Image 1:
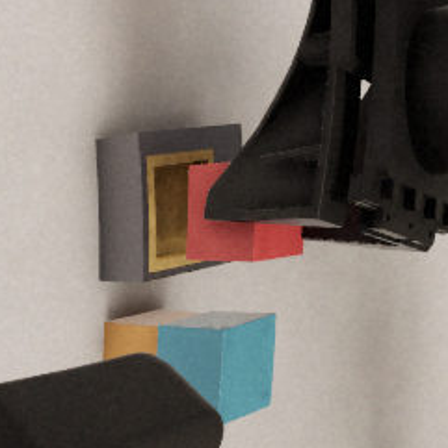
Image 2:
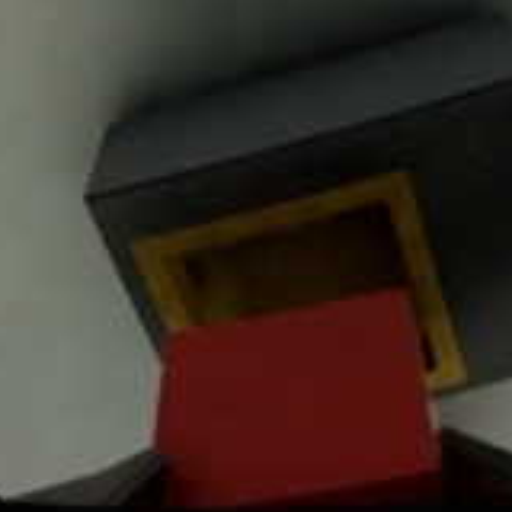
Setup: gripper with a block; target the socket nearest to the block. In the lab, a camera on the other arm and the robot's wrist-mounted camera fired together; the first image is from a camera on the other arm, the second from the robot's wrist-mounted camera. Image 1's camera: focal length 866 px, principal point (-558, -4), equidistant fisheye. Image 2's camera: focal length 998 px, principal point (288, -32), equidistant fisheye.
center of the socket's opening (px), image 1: (183, 208)
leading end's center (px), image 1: (214, 210)
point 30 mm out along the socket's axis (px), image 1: (230, 204)
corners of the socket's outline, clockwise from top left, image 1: (153, 165), (208, 159), (211, 249), (155, 260)
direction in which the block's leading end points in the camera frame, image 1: [0.00, 0.21, 0.98]
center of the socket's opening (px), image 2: (305, 318)
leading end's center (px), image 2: (311, 395)
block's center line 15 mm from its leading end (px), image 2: (315, 458)
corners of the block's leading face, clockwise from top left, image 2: (166, 332), (405, 285), (443, 446), (231, 485)
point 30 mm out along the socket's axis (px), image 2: (310, 427)
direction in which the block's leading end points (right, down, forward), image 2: [-0.02, -0.33, 0.94]
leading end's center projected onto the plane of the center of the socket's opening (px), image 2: (308, 326)
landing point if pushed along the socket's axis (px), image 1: (183, 213)
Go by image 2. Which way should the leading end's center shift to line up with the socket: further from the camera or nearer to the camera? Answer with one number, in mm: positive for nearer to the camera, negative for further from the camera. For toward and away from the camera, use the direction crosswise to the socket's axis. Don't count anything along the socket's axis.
1.9
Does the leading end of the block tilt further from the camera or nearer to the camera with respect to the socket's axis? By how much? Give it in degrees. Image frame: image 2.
2° nearer
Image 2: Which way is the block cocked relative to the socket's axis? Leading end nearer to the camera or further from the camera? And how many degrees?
2° nearer
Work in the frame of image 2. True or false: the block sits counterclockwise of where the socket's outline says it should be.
False.
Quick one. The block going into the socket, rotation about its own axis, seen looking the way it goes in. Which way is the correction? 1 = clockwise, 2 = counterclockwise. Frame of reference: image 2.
2
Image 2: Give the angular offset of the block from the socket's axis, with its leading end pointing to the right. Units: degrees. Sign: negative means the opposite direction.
0
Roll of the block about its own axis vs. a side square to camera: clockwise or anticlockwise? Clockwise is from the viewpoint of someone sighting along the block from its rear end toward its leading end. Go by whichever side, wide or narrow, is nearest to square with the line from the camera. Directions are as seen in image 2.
anticlockwise
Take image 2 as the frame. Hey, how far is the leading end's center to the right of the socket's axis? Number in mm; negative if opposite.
0.4
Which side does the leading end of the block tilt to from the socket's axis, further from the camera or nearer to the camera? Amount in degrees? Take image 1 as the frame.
0°
